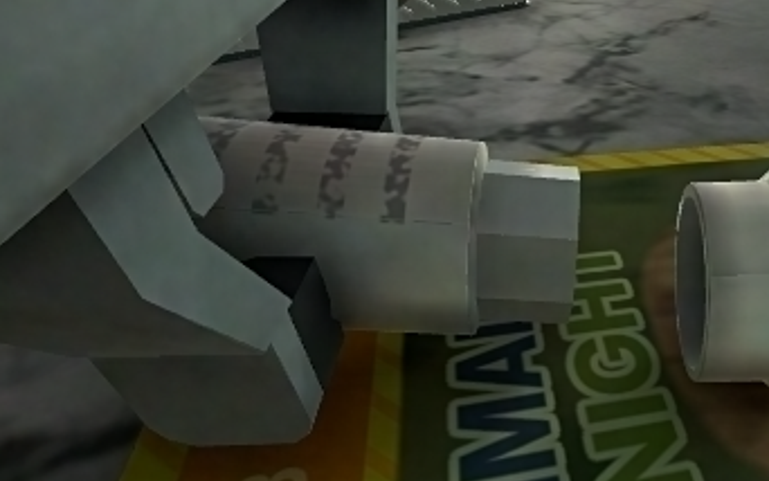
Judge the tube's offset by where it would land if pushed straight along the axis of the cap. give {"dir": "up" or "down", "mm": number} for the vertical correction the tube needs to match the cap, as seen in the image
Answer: {"dir": "down", "mm": 5.9}
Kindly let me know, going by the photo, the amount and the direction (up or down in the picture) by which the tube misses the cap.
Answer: Up, 5.9 mm
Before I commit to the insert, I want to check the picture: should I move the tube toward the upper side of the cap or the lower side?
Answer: Move it toward the lower side in the picture.
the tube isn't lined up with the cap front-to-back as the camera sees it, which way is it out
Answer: back, away from the camera
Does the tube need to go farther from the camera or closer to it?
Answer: Closer to the camera, by 4.9 mm.
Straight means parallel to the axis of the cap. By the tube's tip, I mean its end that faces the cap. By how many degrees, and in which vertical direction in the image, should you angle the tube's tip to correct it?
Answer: 4.8° up
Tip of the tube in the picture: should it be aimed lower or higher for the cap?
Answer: higher
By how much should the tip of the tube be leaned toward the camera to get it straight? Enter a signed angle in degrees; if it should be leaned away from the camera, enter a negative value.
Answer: 4.9°
